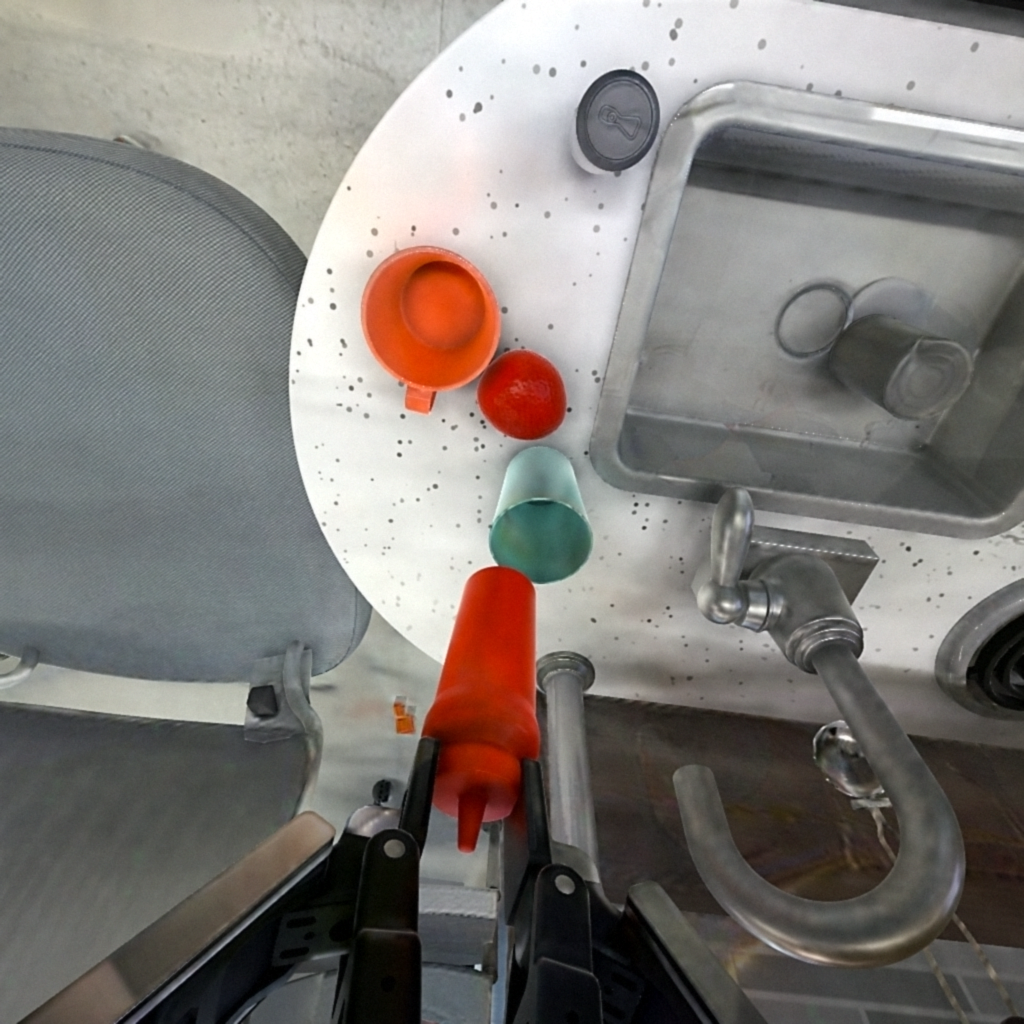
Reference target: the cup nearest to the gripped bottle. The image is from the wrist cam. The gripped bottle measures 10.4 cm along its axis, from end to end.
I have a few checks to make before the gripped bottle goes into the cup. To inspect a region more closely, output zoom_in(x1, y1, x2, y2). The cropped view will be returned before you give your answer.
zoom_in(290, 320, 810, 840)
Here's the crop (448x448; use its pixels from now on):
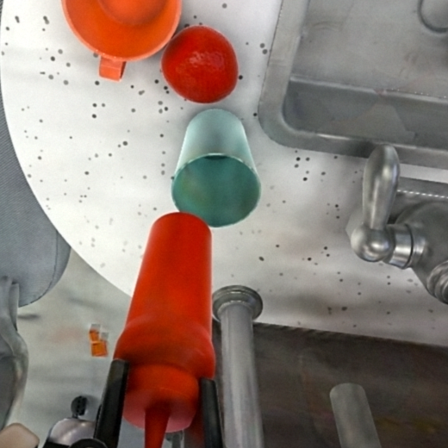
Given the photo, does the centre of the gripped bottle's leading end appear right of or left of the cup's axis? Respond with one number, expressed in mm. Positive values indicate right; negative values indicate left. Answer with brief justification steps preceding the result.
Leading end at (180, 235), cup at (215, 192)
Gap along the axis ≈ 26.3 mm
Pushed straight in, it lands at (183, 204)
Its miss has a component of 31.8 px left
Scale that way ≈ 1.85 px/mm
Offset = 31.8 / 1.85 = 17.2 mm
Answer: -17.2
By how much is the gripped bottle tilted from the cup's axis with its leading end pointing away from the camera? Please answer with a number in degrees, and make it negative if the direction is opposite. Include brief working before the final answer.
If it were straight, the gripped bottle would be seen about 40° from end-on
It's seen about 41° from end-on
Its rear end leans 41 - 40 = 1° away from the camera, so its leading end points towards the camera
Answer: -1
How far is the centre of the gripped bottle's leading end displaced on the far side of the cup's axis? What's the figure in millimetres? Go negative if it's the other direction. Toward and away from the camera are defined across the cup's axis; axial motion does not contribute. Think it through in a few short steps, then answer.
Leading end at (180, 235), cup at (215, 192)
Gap along the axis ≈ 26.3 mm
Pushed straight in, it lands at (183, 204)
Its miss has a component of 13.0 px away from the camera
Scale that way ≈ 1.52 px/mm
Offset = 13.0 / 1.52 = 8.6 mm
Answer: 8.6
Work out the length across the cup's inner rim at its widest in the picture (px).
85
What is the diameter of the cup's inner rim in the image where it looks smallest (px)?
70
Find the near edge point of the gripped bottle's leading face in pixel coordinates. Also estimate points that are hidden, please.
(181, 210)
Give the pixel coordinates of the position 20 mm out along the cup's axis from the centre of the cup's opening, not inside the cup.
(216, 215)
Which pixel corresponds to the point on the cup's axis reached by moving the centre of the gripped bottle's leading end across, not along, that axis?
(216, 222)
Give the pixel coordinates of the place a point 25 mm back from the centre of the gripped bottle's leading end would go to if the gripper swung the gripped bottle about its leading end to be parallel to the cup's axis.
(177, 270)
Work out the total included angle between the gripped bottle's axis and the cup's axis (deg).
2
